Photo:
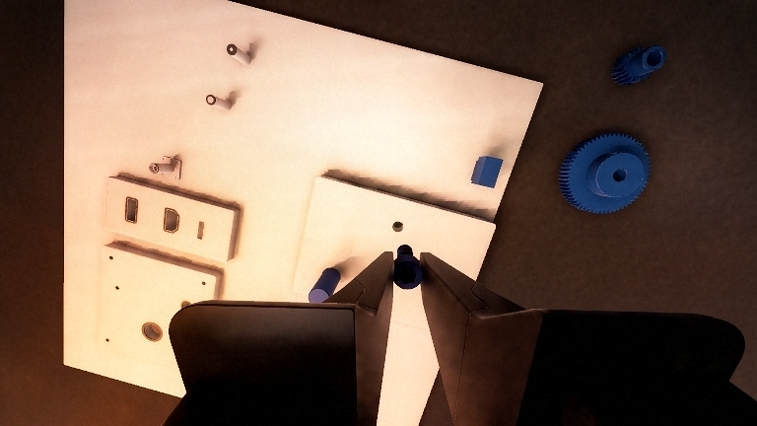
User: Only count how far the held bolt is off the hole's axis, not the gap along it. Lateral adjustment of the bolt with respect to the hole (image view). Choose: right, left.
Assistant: Left

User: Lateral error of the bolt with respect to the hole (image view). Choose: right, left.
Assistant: Right

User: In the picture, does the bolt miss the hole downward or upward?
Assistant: It misses upward in the picture.

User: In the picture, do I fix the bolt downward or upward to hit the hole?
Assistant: Fix it downward in the picture.

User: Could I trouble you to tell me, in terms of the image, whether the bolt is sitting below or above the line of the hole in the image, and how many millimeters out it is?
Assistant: Above, 5.2 mm
